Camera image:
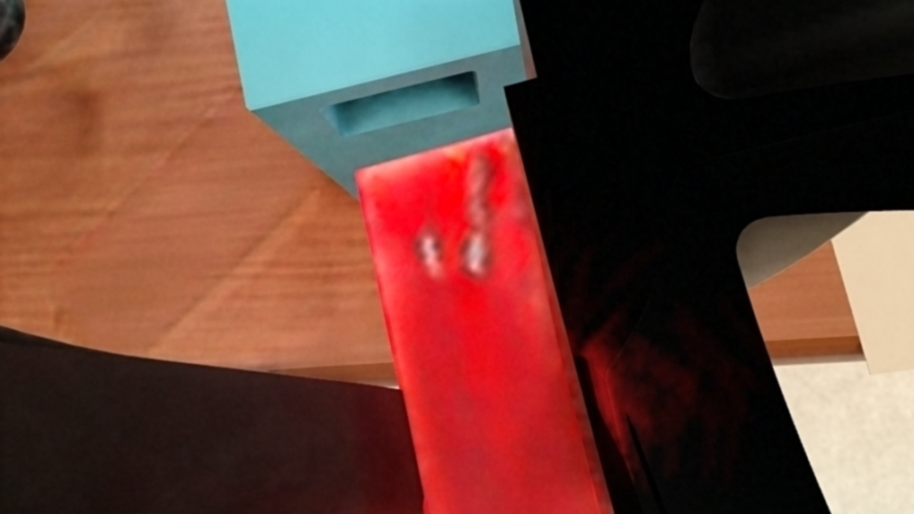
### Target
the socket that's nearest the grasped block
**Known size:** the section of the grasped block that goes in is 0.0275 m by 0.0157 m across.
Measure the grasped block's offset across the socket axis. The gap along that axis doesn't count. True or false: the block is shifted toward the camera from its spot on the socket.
True

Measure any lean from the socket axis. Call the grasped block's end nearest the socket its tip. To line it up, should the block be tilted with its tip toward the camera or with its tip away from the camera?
Tilt it 2.4° with its tip away from the camera.

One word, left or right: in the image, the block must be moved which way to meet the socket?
left
